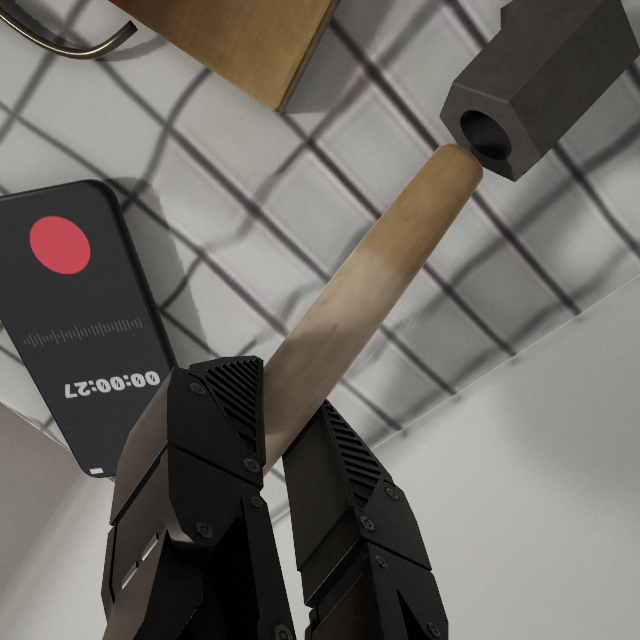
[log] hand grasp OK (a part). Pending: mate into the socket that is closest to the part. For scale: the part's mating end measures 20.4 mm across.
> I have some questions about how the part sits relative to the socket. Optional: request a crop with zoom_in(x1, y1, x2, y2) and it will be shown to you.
zoom_in(260, 30, 540, 310)
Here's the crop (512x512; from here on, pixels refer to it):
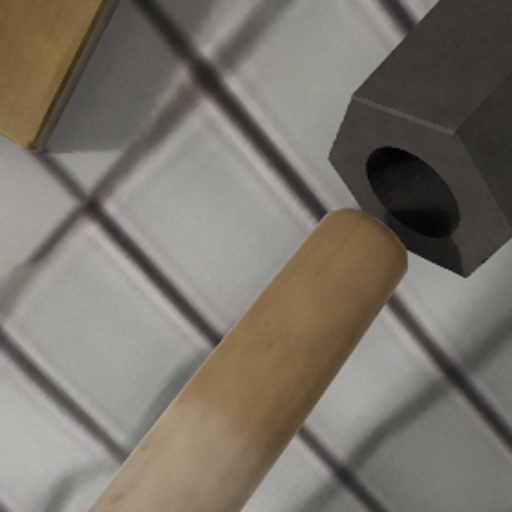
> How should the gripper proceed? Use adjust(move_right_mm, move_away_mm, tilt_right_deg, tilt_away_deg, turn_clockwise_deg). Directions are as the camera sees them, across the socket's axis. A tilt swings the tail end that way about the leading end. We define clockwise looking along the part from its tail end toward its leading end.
adjust(0.2, 0.0, -6, -8, 0)
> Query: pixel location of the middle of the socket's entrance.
[411, 194]
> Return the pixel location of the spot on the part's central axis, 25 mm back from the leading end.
[290, 343]
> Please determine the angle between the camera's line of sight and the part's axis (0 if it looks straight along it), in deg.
74°
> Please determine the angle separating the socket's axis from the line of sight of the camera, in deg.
62°
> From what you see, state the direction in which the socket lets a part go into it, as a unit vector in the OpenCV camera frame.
[0.68, -0.73, -0.05]
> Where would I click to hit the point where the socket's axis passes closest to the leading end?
[377, 230]
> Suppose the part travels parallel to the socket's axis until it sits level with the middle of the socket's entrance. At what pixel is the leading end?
[410, 193]
